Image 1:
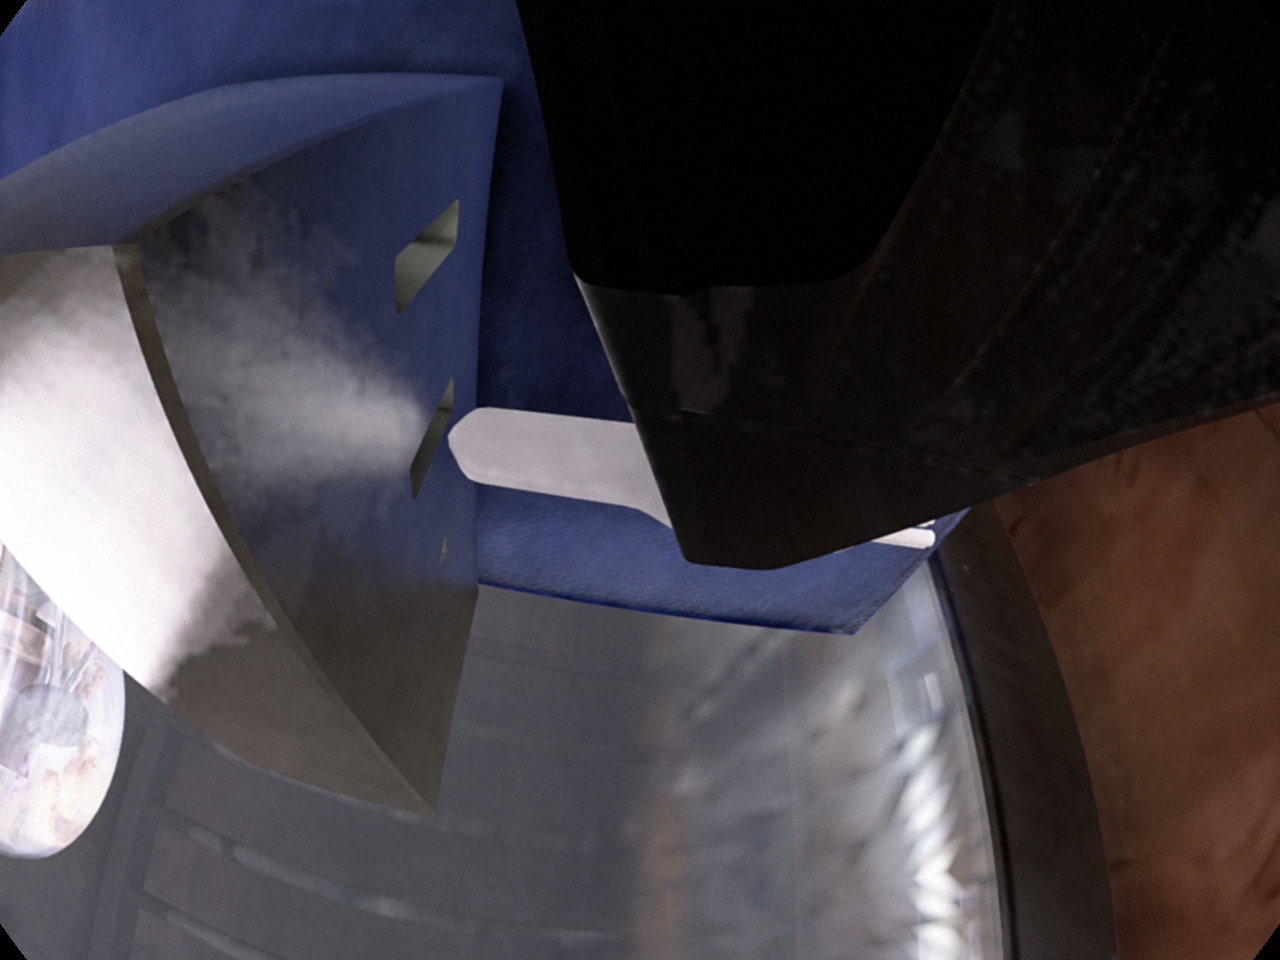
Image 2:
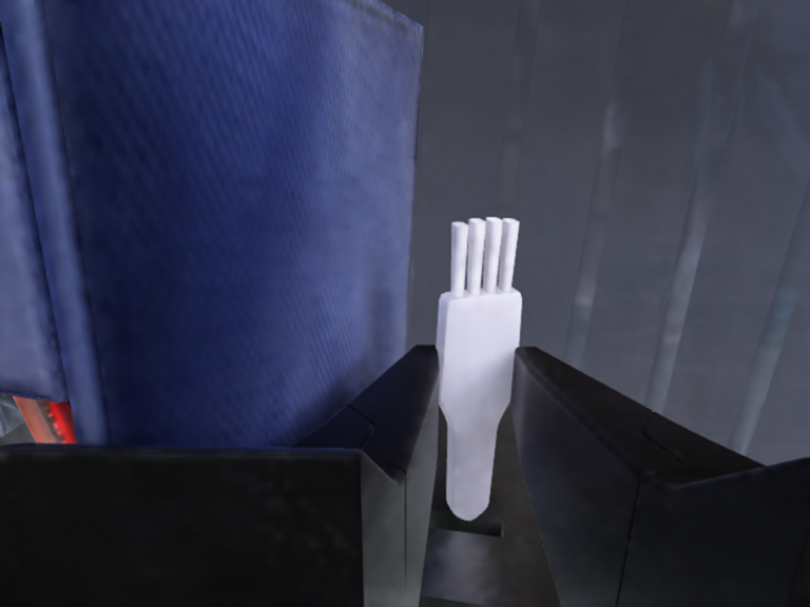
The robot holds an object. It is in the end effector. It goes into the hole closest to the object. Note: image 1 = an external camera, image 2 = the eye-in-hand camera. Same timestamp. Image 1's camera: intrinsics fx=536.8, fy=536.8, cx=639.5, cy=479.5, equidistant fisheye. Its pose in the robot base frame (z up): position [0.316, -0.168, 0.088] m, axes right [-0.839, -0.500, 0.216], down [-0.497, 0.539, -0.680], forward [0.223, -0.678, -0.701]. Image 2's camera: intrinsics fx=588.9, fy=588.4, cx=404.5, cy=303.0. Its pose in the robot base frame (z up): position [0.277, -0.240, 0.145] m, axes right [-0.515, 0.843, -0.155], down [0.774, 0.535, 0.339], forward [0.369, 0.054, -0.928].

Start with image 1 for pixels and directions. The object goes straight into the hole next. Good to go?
No. Swing the object's rear end 2° down in the image, pivoting on its leading end. Roll it 27° clockwise, as seen from its rear end. Then push it straight in.
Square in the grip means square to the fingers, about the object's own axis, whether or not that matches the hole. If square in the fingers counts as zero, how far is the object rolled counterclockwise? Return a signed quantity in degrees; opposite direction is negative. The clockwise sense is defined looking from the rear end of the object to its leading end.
19
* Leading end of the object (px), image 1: (450, 440)
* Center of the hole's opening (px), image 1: (433, 435)
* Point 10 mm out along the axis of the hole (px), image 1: (516, 449)
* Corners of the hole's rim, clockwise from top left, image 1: (452, 375), (453, 409), (413, 503), (409, 468)
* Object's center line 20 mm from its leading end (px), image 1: (621, 463)
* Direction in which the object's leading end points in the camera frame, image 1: [-0.98, -0.13, -0.13]
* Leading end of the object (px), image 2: (466, 514)
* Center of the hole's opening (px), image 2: (463, 522)
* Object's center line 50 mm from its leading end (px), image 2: (481, 289)
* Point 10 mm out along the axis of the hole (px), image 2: (466, 483)
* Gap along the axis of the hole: 2.2 mm
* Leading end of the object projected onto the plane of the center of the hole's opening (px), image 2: (465, 523)
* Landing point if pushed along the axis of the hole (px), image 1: (432, 437)
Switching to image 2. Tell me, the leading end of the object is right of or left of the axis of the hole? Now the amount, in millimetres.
Right, 0.5 mm
